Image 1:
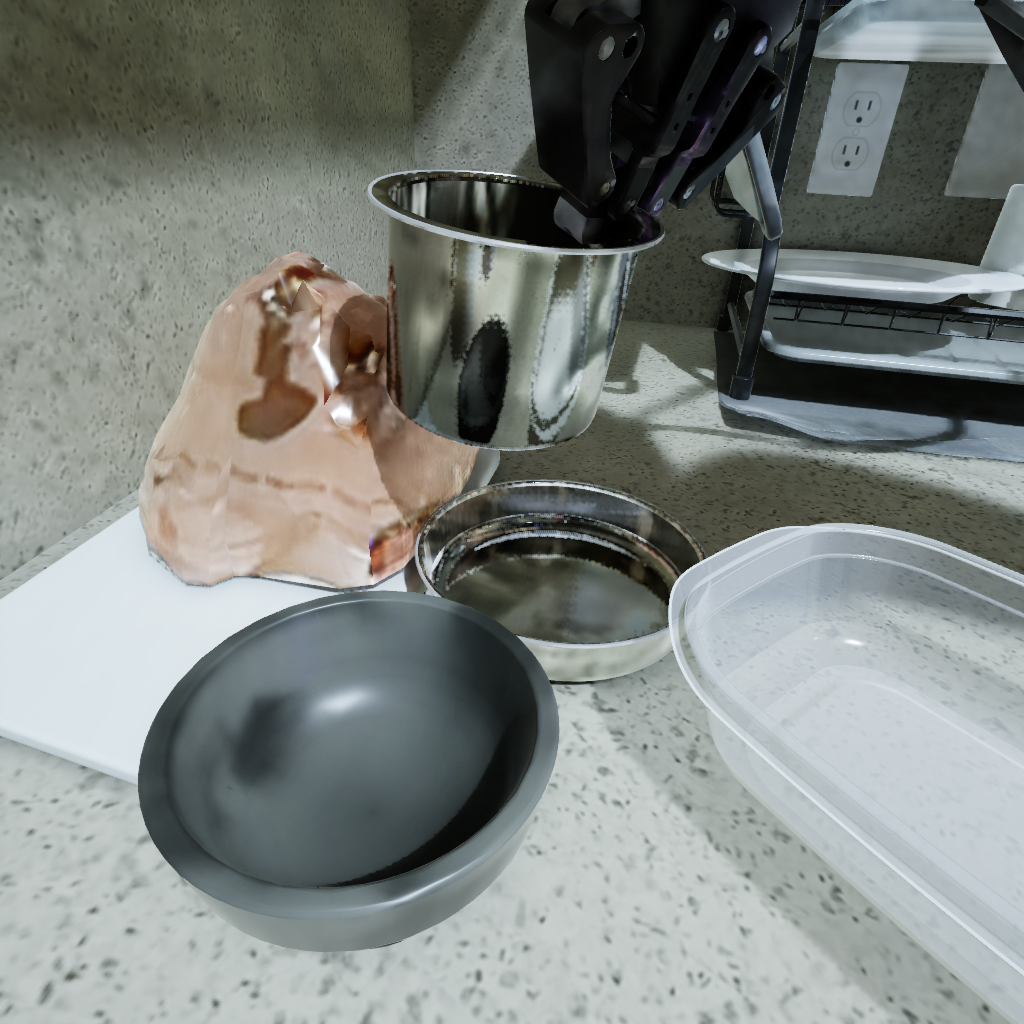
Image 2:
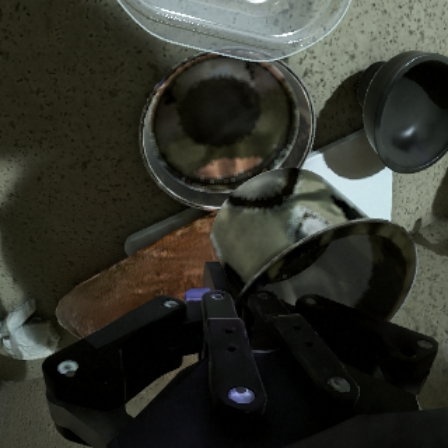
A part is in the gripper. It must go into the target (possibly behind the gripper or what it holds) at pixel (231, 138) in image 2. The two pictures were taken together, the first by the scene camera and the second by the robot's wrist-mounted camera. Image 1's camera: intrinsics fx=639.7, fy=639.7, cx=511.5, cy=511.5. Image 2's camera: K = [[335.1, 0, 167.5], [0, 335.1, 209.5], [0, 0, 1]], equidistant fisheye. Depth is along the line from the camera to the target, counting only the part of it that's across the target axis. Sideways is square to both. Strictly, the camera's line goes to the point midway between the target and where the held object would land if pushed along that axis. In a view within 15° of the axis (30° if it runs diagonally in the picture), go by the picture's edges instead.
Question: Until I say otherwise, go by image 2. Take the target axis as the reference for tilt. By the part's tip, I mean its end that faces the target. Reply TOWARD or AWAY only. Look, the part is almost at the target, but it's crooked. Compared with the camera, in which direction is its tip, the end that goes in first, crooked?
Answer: AWAY
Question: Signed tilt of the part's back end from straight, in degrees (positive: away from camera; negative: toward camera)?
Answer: -7°
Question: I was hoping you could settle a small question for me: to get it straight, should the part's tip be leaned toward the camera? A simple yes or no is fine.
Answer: Yes
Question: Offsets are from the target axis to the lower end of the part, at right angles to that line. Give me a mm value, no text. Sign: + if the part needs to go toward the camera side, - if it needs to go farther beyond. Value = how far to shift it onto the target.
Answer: 34.9
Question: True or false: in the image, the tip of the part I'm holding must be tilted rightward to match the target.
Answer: True
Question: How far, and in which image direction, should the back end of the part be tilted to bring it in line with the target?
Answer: 5° to the left
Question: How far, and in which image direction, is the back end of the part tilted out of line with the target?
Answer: 5° to the right
